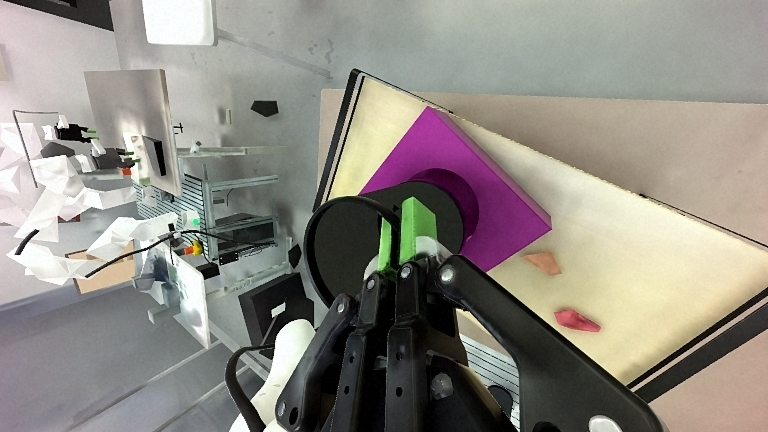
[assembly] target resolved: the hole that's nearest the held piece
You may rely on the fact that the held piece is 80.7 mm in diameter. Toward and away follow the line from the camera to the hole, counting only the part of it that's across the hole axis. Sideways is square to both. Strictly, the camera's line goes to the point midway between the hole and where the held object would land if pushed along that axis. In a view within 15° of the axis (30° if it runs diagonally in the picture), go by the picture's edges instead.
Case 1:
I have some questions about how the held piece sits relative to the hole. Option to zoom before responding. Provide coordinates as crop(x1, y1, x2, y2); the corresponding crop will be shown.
crop(300, 140, 510, 350)
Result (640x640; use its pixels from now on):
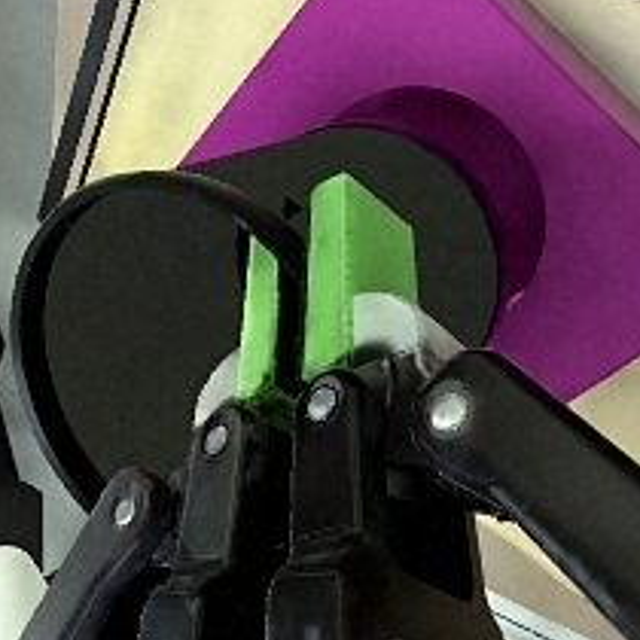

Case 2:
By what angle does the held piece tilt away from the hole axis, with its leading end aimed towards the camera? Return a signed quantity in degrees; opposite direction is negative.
0

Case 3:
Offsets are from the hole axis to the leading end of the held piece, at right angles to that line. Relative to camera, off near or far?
Far

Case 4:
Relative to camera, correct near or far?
Near

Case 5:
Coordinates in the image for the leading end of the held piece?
(368, 259)

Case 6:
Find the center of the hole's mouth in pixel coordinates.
(411, 216)

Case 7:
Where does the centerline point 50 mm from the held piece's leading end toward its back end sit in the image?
(285, 310)

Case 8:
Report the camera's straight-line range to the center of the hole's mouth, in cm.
25.1 cm

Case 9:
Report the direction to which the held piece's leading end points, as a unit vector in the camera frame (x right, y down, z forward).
[0.51, -0.21, 0.83]

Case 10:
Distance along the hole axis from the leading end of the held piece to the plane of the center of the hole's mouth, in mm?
30 mm

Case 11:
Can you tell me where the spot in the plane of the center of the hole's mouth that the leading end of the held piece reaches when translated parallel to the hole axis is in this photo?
(406, 237)
